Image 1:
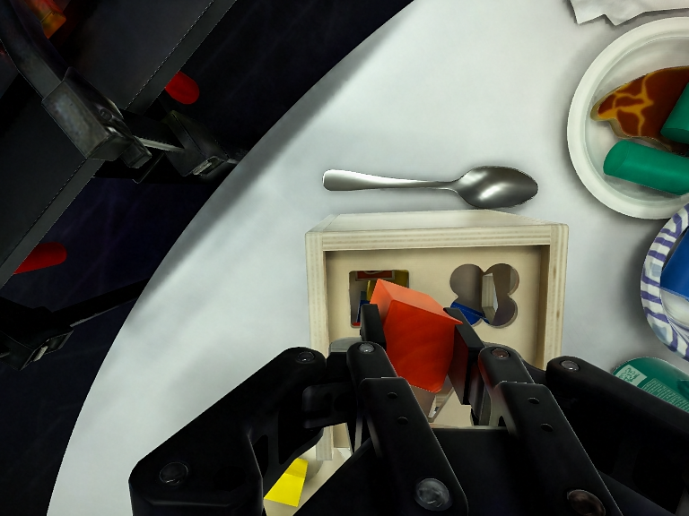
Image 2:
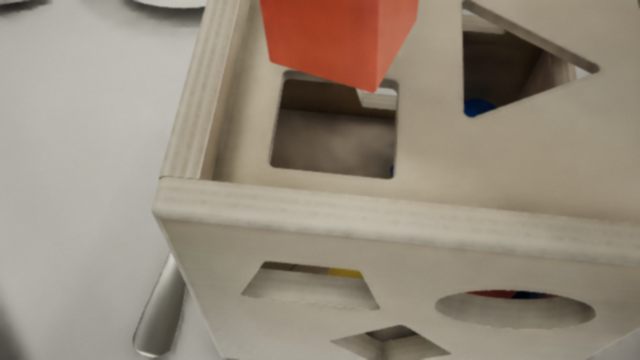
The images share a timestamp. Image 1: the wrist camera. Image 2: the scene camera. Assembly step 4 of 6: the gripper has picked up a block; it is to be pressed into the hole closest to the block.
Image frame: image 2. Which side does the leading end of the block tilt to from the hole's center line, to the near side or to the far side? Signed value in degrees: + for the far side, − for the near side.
-4
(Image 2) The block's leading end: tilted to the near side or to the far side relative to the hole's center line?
near side
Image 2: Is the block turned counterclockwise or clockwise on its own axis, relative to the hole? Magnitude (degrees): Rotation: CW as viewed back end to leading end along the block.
20 degrees clockwise
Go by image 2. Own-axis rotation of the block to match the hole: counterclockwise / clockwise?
counterclockwise
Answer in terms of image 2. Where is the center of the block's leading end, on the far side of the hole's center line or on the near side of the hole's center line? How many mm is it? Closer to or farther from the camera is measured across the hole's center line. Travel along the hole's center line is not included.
7.4 mm to the far side
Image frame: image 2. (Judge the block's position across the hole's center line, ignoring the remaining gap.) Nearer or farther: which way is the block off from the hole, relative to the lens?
Farther
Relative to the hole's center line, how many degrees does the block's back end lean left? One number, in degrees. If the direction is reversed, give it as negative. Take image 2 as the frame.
5
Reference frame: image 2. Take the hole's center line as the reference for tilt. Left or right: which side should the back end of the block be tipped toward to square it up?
Right
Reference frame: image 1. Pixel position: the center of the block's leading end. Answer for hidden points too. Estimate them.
[395, 312]
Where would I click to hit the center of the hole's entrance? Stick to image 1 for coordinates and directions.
[379, 299]
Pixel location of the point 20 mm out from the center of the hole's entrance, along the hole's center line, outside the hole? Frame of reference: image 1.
[380, 309]
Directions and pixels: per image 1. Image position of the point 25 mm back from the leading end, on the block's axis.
[402, 324]
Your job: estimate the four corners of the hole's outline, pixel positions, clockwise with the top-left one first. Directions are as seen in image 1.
[348, 271], [409, 269], [409, 327], [350, 328]
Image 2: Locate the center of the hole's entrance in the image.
[336, 121]
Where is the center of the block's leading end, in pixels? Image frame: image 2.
[344, 41]
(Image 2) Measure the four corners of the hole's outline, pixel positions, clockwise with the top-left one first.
[283, 69], [399, 80], [395, 179], [267, 166]
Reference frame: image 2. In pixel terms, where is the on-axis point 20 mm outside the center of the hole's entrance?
[340, 75]
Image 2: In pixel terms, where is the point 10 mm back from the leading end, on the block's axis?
[343, 10]
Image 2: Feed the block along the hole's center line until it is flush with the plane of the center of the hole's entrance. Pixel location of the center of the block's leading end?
[338, 101]
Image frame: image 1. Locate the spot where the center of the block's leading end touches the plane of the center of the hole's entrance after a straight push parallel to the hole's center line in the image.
[392, 299]
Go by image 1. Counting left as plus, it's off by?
-7.3 mm
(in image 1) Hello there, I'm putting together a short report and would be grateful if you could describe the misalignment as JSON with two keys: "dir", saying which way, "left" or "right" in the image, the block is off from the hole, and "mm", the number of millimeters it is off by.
{"dir": "right", "mm": 7.3}
